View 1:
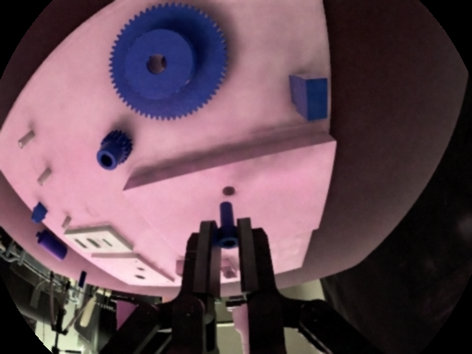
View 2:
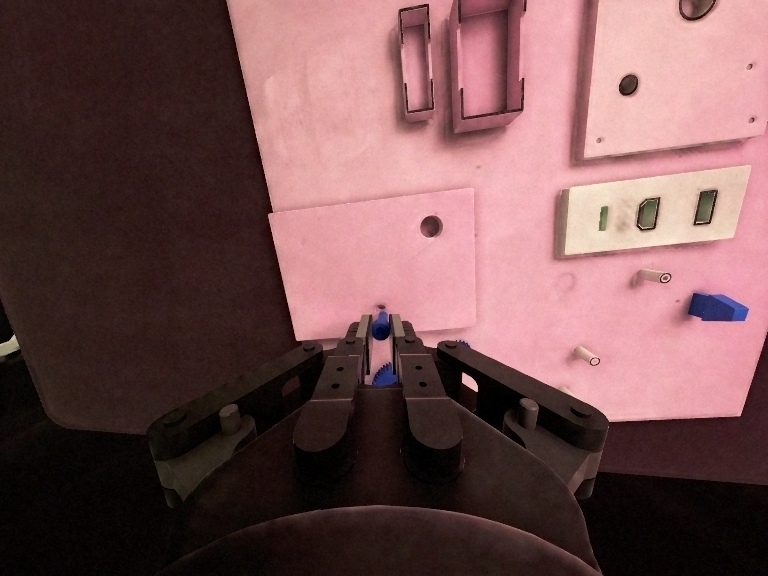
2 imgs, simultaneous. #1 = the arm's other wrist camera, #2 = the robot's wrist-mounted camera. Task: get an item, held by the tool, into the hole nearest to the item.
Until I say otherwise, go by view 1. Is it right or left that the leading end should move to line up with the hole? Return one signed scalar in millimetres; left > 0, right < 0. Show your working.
Leading end at (225, 205), hole at (229, 191)
Gap along the axis ≈ 12.2 mm
Pushed straight in, it lands at (224, 191)
Its miss has a component of 4.1 px left
Scale that way ≈ 1.52 px/mm
Offset = 4.1 / 1.52 = 2.7 mm
Final answer: -2.7
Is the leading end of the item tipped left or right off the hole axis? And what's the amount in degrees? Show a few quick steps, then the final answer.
Leading end at (225, 205)
20 mm back along its center line: (228, 232)
If it were straight, that would be at (228, 233)
The difference has a component of 0.2 px right
At about 1.88 px/mm, that's 0.2 / 1.88 = 0.1 mm
Its rear end leans asin(0.1 / 20) = 0° that way
Final answer: 0 degrees
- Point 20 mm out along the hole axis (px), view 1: (231, 215)
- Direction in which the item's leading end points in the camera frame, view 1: [-0.10, -0.62, 0.78]
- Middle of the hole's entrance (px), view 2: (380, 309)
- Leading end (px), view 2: (383, 315)
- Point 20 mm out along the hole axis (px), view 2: (378, 319)
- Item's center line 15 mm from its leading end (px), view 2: (381, 324)
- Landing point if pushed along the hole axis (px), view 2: (384, 310)
